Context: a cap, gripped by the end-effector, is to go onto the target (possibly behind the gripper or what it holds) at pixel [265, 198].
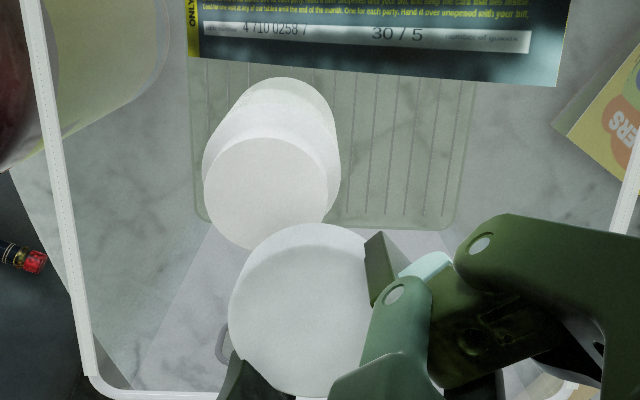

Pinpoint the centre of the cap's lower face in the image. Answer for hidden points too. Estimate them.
(316, 297)
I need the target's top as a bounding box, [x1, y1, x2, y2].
[204, 137, 327, 252]
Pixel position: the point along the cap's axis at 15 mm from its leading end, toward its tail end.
(314, 323)
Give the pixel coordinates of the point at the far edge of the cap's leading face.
(307, 366)
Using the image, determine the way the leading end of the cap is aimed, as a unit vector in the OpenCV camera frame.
[0.03, -0.27, 0.96]
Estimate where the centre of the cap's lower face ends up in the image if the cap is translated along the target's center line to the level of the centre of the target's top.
(316, 255)
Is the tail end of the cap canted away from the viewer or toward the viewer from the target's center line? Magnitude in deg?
Toward, 6 degrees
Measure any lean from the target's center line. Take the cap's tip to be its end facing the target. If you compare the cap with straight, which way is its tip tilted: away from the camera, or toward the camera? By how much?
Away from the camera, 6 degrees
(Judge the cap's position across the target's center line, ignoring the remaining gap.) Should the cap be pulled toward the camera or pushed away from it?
pulled
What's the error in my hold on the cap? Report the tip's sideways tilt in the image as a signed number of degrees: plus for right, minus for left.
3°
